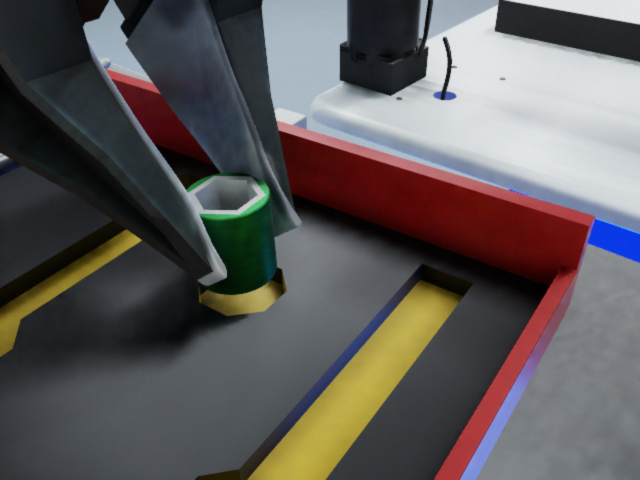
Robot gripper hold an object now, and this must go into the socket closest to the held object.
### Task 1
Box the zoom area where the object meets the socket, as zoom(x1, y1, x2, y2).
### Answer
zoom(170, 160, 370, 360)
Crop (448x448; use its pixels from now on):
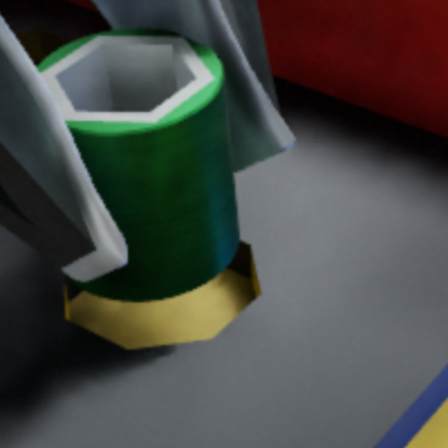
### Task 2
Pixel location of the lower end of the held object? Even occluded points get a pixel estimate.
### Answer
(149, 243)
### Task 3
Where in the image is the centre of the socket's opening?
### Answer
(161, 280)
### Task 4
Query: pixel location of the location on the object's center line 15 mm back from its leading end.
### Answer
(135, 142)
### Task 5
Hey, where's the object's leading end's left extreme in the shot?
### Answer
(58, 255)
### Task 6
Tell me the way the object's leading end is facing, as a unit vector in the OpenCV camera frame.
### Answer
[0.03, 0.80, 0.60]
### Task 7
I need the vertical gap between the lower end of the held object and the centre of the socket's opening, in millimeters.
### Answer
8.1
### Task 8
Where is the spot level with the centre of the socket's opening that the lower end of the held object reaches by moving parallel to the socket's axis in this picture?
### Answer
(154, 294)
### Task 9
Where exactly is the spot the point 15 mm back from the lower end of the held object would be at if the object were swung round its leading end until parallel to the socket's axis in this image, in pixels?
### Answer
(138, 141)
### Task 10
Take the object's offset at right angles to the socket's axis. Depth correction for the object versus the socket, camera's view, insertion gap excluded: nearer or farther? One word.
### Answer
farther
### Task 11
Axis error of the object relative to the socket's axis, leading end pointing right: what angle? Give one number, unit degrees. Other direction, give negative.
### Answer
2
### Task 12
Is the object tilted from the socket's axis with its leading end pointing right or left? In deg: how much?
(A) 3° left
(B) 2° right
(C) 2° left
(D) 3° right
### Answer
B
